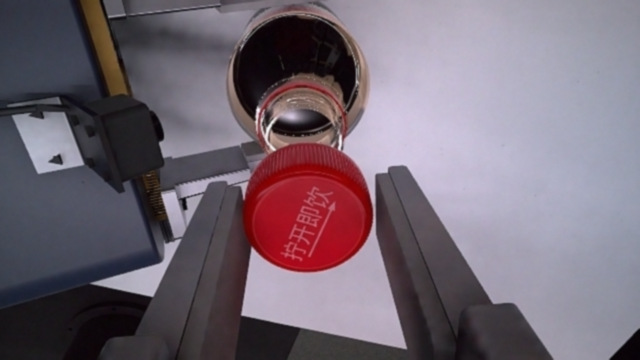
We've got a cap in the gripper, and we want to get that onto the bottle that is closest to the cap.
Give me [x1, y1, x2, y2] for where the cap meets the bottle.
[220, 60, 460, 300]
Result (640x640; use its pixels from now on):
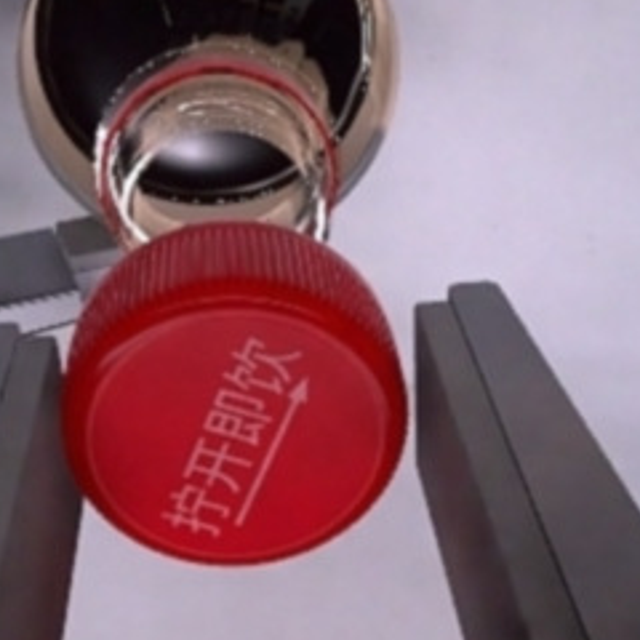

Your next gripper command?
It's lined up and straight, so guide it straight on.

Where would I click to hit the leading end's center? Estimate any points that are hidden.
(232, 364)

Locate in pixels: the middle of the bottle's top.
(222, 220)

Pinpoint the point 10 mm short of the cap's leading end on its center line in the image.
(235, 425)

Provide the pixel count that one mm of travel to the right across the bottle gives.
8.5

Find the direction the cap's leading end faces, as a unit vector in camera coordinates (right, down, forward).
[-0.05, -0.48, 0.87]

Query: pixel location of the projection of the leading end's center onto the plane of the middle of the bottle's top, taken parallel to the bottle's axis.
(220, 224)
